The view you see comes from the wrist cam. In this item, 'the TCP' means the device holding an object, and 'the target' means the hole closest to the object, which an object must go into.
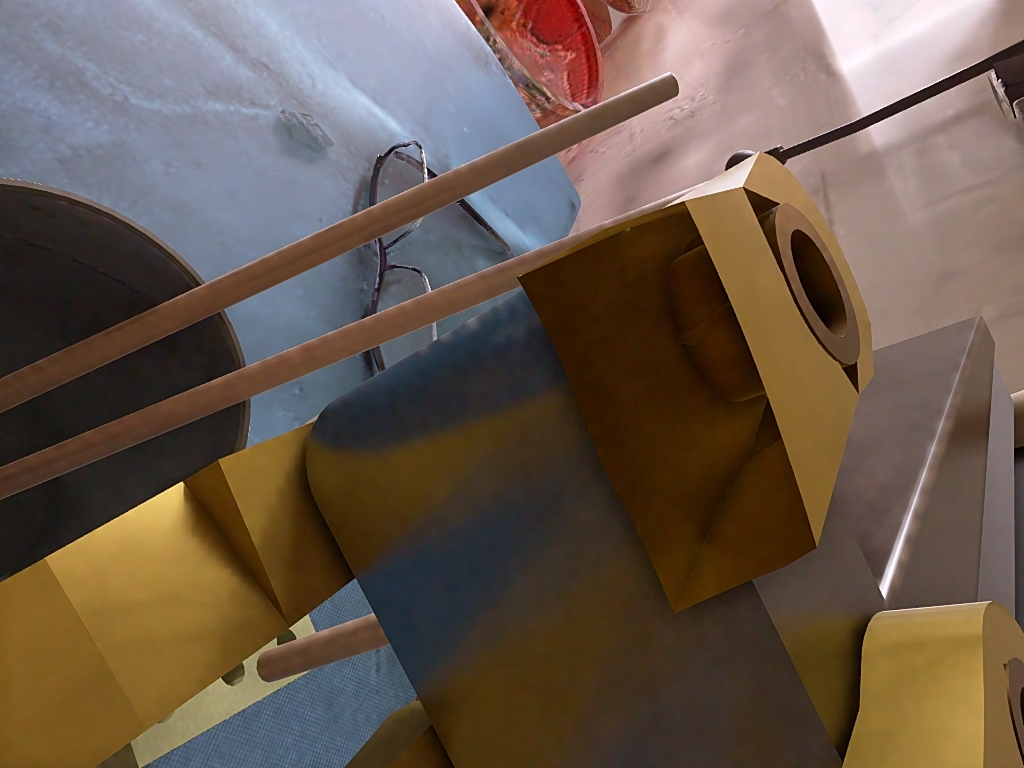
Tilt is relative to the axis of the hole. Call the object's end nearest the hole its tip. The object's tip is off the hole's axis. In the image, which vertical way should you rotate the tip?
Down
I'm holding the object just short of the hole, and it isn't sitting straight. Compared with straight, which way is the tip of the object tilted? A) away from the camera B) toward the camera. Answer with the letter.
A
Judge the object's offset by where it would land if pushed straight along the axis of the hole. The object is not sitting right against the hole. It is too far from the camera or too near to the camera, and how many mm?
Too near to the camera, by 0.6 mm.
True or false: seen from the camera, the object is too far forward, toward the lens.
True
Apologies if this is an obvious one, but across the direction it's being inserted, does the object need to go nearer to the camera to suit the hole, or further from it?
further
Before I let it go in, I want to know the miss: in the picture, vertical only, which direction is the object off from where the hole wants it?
Down
